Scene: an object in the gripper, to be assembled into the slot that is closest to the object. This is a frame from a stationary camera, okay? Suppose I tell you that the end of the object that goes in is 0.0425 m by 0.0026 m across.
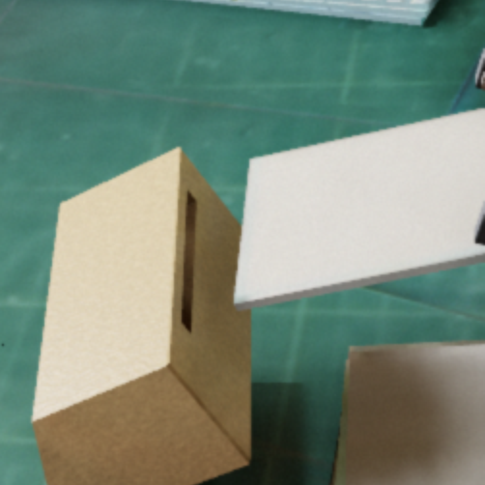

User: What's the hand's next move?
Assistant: Swing the object's rear end 12° toward the top of the picture and 2° to the near side, pivoting on its leading end. Twist it 5° clockwise, as seen from its rear end. Shift the object 0.52 cm to the near side. Then push it straight in.
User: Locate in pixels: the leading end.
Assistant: (241, 233)
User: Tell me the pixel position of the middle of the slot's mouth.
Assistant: (188, 258)
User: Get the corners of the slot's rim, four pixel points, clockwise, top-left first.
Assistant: (187, 188), (196, 201), (191, 334), (180, 321)
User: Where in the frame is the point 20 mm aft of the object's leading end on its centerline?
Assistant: (332, 214)
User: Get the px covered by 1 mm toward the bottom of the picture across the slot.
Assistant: 4.7
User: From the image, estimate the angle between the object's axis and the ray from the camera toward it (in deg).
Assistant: 73
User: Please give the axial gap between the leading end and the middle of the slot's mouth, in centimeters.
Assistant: 1.12
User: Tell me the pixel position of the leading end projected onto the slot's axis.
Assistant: (234, 238)
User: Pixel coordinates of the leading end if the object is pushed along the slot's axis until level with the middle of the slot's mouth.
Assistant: (196, 253)
